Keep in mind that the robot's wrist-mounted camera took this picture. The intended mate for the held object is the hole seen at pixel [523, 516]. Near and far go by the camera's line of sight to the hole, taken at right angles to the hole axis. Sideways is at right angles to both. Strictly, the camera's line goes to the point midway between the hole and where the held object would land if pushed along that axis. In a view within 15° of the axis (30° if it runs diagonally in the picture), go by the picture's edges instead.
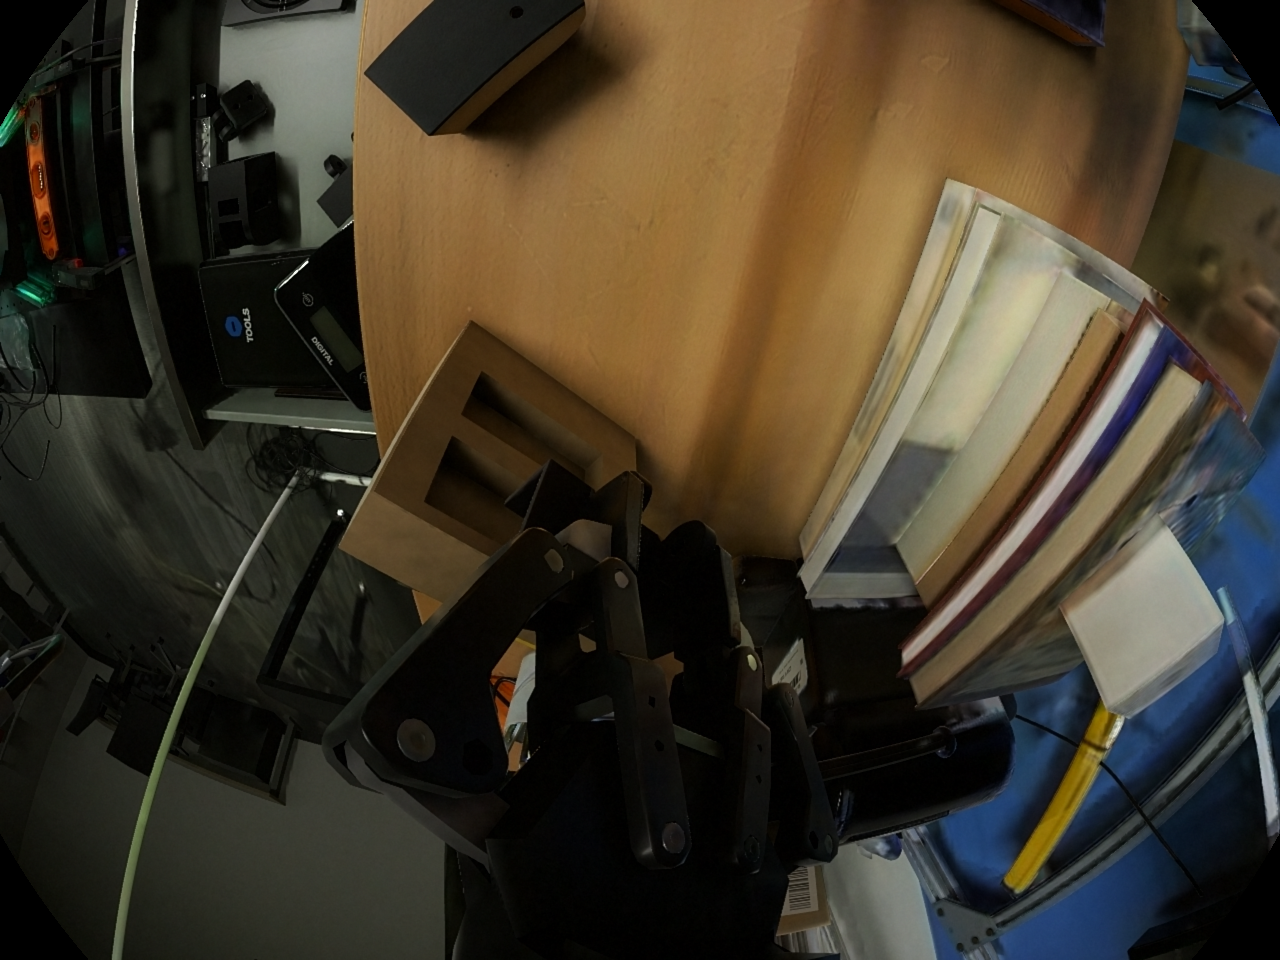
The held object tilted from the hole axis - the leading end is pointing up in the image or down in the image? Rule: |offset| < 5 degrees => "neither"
neither
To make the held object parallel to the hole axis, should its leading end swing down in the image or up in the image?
Down
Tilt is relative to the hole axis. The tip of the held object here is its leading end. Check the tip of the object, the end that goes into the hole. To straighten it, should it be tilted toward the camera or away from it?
Toward the camera
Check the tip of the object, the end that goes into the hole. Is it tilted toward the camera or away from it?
Away from it
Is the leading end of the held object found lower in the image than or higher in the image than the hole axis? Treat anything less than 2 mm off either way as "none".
Lower
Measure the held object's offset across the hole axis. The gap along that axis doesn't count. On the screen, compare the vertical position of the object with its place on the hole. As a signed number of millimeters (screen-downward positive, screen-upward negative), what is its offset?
+33.6 mm
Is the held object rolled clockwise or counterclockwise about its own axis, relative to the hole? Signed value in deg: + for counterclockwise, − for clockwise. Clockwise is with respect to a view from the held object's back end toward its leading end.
-5
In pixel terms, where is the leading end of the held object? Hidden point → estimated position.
x=573, y=586
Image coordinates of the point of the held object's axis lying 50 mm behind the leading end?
x=666, y=530
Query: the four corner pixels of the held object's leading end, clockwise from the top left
x=505, y=499, x=650, y=593, x=640, y=667, x=474, y=575
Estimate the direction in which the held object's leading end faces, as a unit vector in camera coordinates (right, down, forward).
[-0.67, 0.49, 0.56]
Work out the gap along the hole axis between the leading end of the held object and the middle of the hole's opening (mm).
4.5 mm
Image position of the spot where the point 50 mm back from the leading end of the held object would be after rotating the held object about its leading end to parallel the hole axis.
x=666, y=516
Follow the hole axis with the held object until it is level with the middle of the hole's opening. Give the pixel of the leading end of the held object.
x=566, y=591
